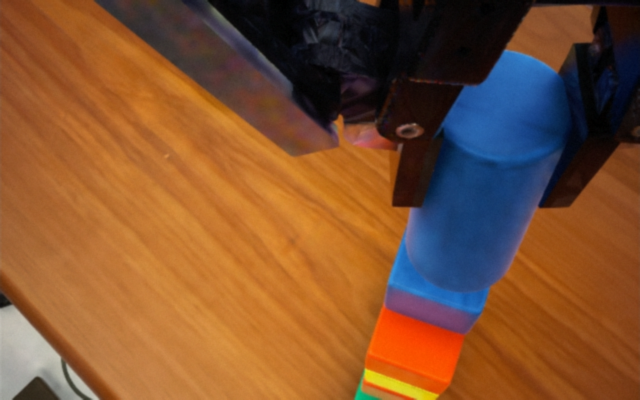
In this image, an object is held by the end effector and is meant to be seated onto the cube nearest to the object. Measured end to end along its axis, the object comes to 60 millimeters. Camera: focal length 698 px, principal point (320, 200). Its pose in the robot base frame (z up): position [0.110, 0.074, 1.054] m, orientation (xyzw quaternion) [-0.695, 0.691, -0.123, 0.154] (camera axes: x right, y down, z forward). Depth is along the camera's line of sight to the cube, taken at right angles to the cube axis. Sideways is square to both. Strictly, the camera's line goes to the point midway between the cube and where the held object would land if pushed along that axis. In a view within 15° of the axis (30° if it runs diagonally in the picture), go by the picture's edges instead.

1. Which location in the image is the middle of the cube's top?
(447, 255)
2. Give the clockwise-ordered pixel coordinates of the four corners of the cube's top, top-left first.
(415, 199), (507, 228), (482, 316), (386, 284)
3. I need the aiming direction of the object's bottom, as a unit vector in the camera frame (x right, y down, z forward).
[0.02, 0.52, 0.85]
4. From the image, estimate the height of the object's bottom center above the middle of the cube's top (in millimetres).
21.8
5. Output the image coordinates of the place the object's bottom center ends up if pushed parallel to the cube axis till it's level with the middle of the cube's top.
(449, 267)
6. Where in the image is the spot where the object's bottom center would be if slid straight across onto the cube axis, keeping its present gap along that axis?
(457, 231)
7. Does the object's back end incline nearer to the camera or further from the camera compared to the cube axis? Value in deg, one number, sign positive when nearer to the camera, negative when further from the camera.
-9
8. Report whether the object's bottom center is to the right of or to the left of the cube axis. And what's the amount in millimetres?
1.7 mm right
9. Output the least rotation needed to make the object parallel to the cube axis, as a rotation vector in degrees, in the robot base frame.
[-1, -9, 0]
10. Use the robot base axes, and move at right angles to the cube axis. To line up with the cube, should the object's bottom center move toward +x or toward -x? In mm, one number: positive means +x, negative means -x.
+3.6
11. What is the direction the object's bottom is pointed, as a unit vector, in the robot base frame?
[-0.16, 0.02, -0.99]
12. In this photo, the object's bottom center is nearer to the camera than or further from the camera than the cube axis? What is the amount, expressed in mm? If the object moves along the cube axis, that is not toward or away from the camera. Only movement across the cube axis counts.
3.2 mm nearer
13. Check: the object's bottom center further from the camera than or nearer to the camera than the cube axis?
nearer
